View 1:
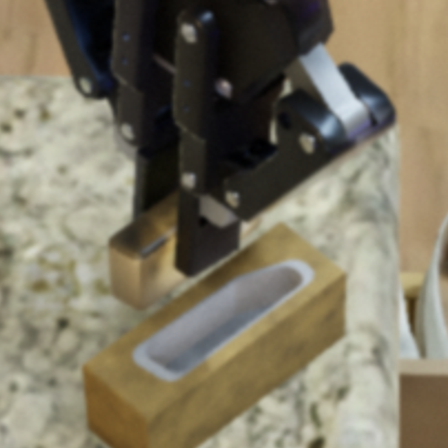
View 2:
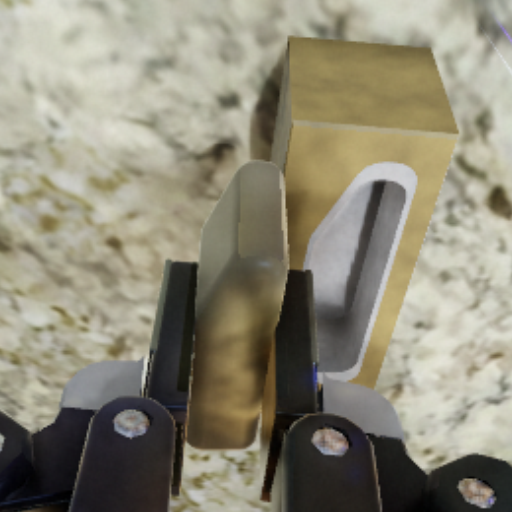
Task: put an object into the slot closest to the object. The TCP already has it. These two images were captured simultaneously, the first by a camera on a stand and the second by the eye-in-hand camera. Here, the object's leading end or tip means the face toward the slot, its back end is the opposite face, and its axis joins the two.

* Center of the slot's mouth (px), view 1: (224, 314)
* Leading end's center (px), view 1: (187, 259)
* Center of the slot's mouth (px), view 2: (340, 287)
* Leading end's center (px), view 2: (231, 264)
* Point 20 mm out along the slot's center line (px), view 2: (347, 363)
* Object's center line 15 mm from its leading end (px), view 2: (228, 320)
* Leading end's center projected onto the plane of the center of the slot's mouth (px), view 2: (232, 258)
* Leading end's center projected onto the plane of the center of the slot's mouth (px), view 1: (187, 263)
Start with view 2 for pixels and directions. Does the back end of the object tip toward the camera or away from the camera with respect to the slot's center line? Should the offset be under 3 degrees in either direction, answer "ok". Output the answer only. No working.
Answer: ok
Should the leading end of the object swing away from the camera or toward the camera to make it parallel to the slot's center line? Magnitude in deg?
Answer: Away, 1 degree
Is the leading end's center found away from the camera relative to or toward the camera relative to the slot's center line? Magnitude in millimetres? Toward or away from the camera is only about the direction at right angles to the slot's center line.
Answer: Toward, 8.9 mm
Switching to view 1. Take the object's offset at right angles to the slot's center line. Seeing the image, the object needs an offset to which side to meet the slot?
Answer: The right
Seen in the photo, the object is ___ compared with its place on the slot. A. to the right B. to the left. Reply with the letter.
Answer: B
